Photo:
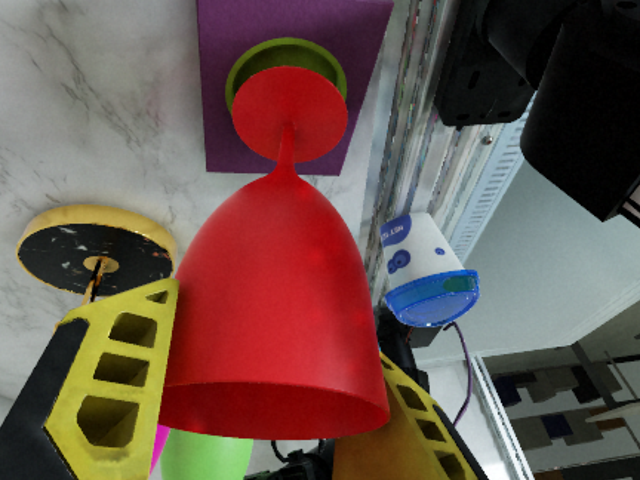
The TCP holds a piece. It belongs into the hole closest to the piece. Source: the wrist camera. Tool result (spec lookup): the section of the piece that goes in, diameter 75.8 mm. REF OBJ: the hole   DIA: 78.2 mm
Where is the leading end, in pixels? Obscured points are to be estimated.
(289, 119)

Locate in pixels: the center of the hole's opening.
(287, 97)

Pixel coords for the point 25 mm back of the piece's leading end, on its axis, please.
(287, 143)

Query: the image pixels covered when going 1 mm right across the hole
1.4

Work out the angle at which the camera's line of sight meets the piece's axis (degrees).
36 deg

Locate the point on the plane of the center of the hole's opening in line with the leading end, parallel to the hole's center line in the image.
(286, 96)

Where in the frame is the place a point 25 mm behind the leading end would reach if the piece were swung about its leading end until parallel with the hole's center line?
(293, 143)

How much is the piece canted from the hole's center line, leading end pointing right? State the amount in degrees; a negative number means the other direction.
8

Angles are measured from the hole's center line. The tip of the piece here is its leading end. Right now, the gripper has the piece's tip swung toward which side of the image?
Right

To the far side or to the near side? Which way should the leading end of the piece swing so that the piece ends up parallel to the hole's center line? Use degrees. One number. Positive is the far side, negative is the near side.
-1

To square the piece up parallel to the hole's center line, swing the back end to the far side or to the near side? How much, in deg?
far side, 1 deg
